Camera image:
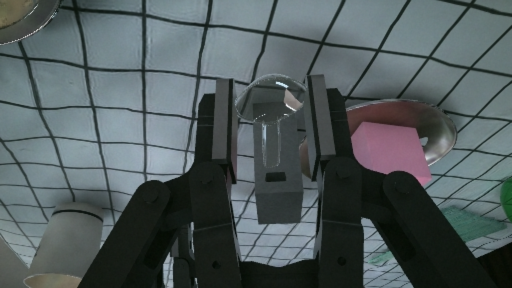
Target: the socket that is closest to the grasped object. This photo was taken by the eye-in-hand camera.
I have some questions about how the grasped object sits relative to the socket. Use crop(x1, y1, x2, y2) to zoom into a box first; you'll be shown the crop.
crop(230, 110, 330, 210)
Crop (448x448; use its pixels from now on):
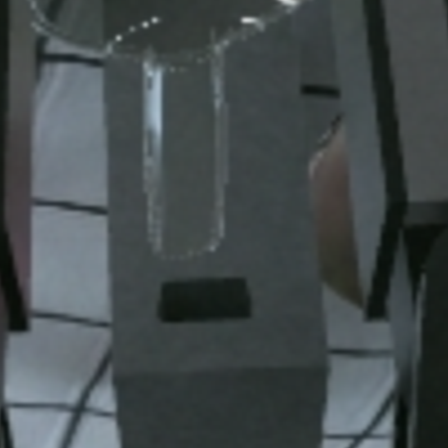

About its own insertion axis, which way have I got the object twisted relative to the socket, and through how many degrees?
Counterclockwise, through 8 degrees.

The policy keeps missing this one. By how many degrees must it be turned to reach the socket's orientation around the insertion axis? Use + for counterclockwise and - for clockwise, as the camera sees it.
-8°

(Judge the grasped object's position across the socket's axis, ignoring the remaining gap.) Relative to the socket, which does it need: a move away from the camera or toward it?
toward

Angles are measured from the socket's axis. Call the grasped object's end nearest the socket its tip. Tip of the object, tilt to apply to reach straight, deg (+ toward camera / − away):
15°

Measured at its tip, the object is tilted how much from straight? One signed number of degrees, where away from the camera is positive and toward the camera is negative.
+15°

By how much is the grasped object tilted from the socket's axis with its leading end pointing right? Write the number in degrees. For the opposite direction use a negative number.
0

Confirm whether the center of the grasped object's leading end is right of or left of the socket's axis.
Left

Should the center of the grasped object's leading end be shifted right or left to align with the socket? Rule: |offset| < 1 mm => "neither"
Right
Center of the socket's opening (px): [204, 299]
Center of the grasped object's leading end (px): [186, 249]
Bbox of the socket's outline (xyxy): [157, 278, 252, 322]
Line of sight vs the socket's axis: 29 degrees
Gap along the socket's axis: 5.5 mm
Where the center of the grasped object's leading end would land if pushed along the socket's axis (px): [186, 267]
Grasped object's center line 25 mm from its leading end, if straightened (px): [183, 156]
